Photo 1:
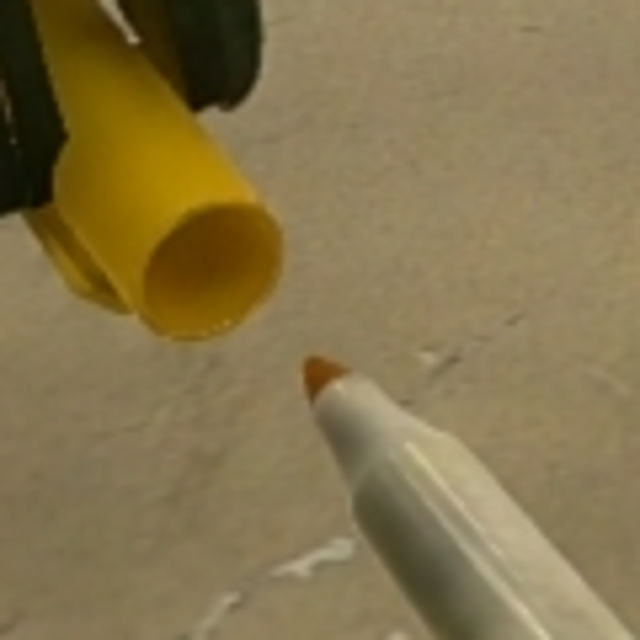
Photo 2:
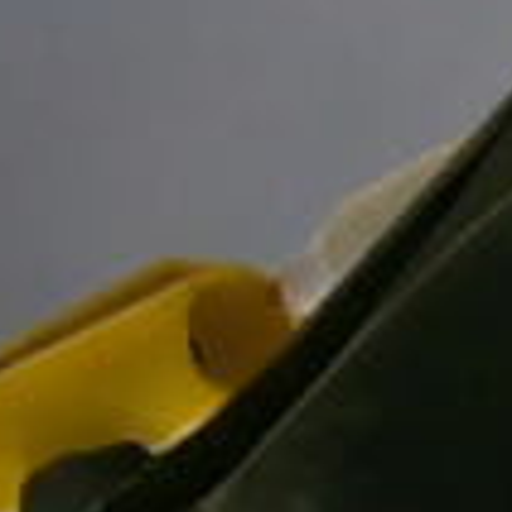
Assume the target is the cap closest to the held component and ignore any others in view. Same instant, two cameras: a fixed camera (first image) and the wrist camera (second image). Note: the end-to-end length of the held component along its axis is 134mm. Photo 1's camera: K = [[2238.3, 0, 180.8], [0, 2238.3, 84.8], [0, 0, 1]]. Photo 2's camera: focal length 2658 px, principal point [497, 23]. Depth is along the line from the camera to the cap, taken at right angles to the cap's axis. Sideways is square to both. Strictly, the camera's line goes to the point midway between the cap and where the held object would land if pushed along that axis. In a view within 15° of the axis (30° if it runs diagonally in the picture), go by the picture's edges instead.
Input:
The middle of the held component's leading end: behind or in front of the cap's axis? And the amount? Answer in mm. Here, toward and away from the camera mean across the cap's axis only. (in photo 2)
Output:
In front, 2.8 mm
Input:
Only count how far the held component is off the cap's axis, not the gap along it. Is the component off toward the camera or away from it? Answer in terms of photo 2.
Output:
toward
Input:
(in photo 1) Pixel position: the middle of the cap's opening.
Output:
[209, 271]
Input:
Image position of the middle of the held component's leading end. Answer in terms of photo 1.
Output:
[310, 361]
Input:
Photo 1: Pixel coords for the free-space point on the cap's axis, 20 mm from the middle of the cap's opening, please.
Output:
[353, 458]
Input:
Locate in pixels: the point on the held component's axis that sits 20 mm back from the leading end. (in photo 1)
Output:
[473, 568]
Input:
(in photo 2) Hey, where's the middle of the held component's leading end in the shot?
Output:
[270, 302]
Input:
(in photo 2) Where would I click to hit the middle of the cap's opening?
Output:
[240, 332]
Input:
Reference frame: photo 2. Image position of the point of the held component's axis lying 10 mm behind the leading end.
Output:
[346, 264]
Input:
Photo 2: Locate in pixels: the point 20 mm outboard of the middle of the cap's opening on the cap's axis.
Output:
[388, 259]
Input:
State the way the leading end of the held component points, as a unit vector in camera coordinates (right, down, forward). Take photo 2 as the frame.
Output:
[-0.58, 0.34, 0.74]
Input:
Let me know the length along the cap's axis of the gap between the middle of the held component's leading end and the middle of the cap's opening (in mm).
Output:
9.2 mm
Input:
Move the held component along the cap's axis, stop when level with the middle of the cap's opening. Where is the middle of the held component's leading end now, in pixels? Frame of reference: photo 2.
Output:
[205, 335]
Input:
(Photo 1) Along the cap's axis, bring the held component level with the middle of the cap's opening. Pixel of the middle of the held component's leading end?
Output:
[246, 281]
